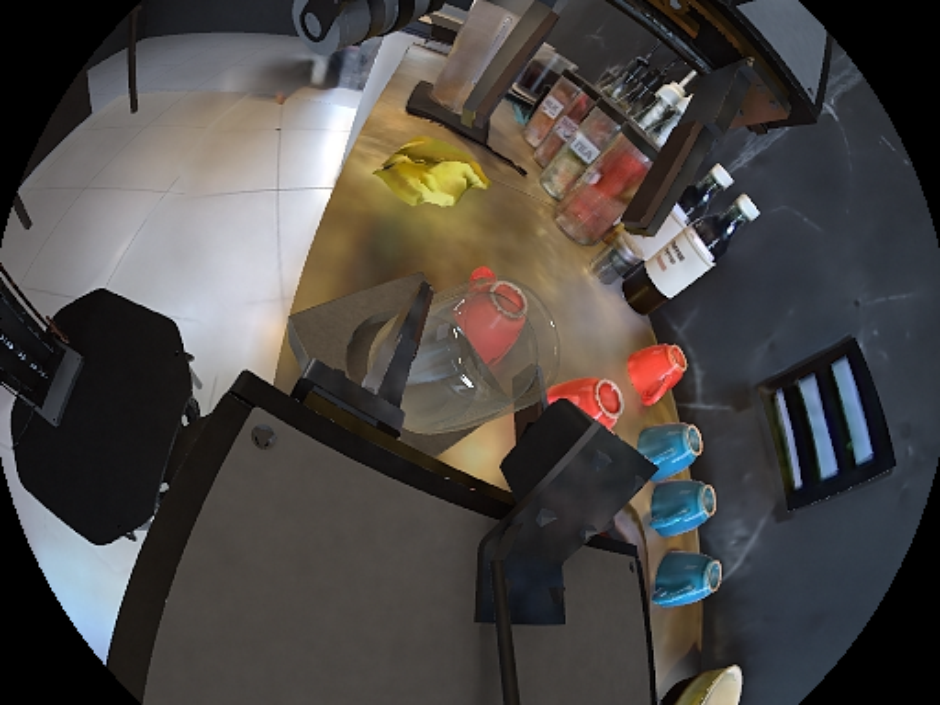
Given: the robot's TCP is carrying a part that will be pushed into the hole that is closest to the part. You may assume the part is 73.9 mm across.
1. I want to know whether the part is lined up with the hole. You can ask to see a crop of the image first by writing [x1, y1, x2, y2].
[350, 150, 650, 450]
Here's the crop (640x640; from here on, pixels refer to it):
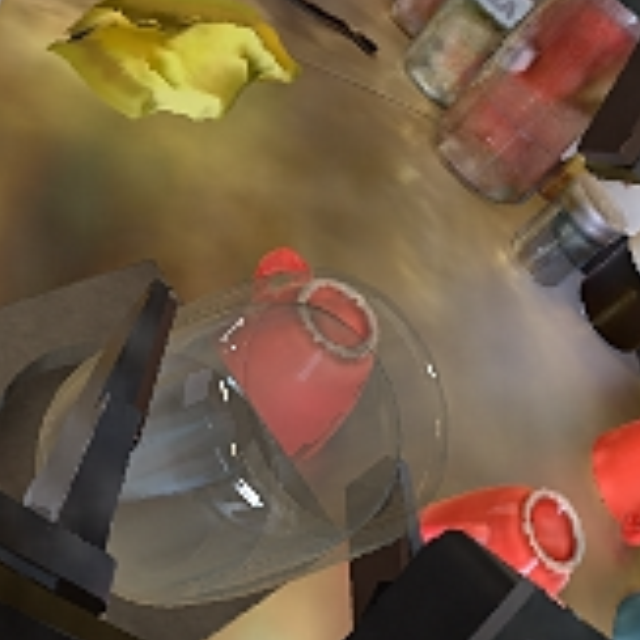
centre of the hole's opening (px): [117, 450]
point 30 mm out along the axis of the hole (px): [149, 402]
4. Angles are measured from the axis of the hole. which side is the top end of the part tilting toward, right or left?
right
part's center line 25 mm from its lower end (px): [209, 455]
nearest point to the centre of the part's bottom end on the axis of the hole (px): [129, 431]
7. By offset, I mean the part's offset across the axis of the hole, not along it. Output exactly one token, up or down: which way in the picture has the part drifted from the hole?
down
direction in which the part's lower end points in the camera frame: [-0.54, 0.21, 0.82]
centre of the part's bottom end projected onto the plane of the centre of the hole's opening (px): [151, 488]
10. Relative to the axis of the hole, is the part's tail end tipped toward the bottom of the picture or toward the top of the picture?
down
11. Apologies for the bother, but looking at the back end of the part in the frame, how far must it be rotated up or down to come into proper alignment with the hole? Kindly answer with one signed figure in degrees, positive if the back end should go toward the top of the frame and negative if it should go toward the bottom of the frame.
+12.7°
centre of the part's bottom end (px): [165, 471]
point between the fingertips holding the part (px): [269, 401]
